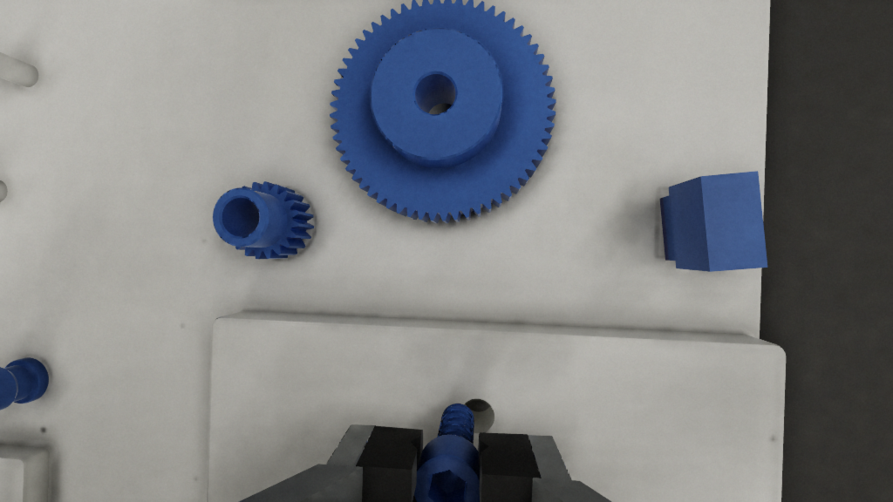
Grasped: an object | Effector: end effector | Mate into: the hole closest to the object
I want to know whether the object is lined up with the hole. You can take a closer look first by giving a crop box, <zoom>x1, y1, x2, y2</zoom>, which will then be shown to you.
<zoom>380, 370, 510, 500</zoom>
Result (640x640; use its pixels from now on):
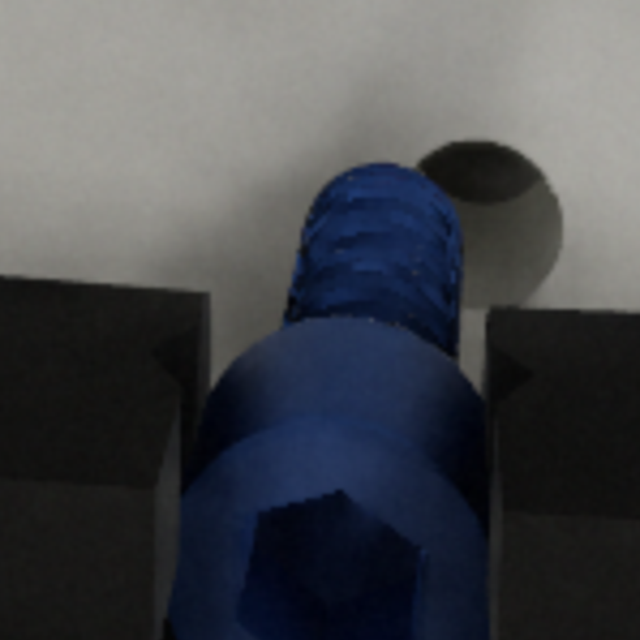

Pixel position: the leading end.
(383, 234)

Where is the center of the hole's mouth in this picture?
(477, 225)

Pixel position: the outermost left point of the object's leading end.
(304, 223)

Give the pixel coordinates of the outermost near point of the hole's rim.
(486, 142)

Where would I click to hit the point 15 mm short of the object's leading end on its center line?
(358, 390)

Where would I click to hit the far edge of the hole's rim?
(468, 308)

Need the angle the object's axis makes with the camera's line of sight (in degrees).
25

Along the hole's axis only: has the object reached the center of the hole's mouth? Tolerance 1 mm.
no

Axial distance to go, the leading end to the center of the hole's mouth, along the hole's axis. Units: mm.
4.4 mm

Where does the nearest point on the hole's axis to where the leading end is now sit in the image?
(475, 260)

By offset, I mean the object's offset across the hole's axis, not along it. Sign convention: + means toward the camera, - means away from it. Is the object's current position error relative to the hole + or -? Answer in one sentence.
The error is +.

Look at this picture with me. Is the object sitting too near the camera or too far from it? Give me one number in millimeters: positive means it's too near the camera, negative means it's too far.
+0.6 mm

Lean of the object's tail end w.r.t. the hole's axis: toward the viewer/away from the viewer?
away

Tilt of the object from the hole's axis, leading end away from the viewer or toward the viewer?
toward

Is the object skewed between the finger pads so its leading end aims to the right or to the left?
right

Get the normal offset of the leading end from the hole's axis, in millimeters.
4.9
